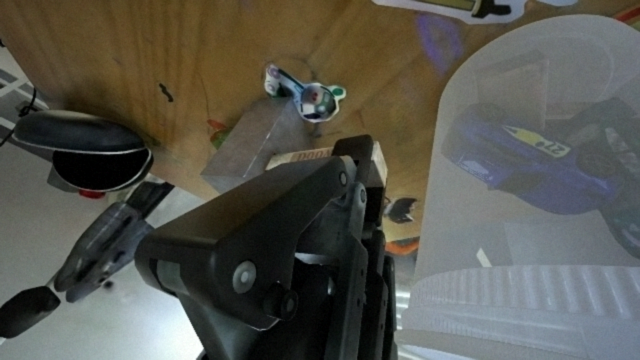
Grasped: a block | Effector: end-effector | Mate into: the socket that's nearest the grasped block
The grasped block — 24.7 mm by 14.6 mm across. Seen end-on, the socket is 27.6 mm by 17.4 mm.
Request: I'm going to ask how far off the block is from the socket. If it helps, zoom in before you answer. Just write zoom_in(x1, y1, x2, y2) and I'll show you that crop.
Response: zoom_in(200, 90, 380, 270)
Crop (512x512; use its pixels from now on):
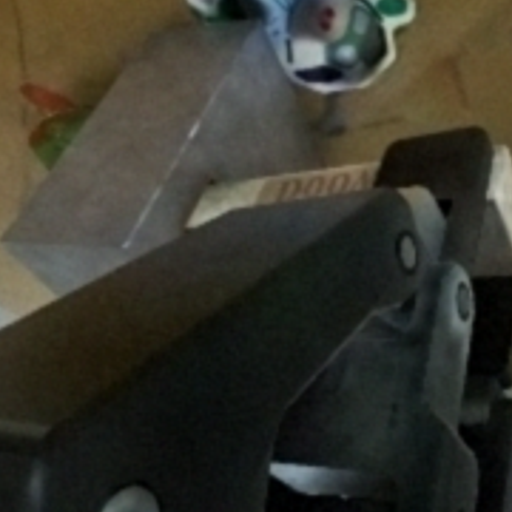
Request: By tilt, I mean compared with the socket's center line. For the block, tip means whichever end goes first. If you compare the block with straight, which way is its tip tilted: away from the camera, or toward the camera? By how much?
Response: Away from the camera, 5 degrees
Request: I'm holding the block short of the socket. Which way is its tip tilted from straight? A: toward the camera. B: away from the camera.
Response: B
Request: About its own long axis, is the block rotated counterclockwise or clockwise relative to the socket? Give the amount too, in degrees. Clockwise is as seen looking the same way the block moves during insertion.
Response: Clockwise, 1 degree
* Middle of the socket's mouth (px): (222, 238)
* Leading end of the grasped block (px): (222, 238)
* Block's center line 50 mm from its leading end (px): (399, 223)
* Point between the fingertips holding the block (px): (462, 198)
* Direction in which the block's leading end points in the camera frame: [-0.87, 0.05, 0.50]
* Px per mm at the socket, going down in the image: 3.8
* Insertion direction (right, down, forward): [-0.91, -0.04, 0.41]
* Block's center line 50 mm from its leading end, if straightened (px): (407, 244)
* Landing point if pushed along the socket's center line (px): (217, 238)
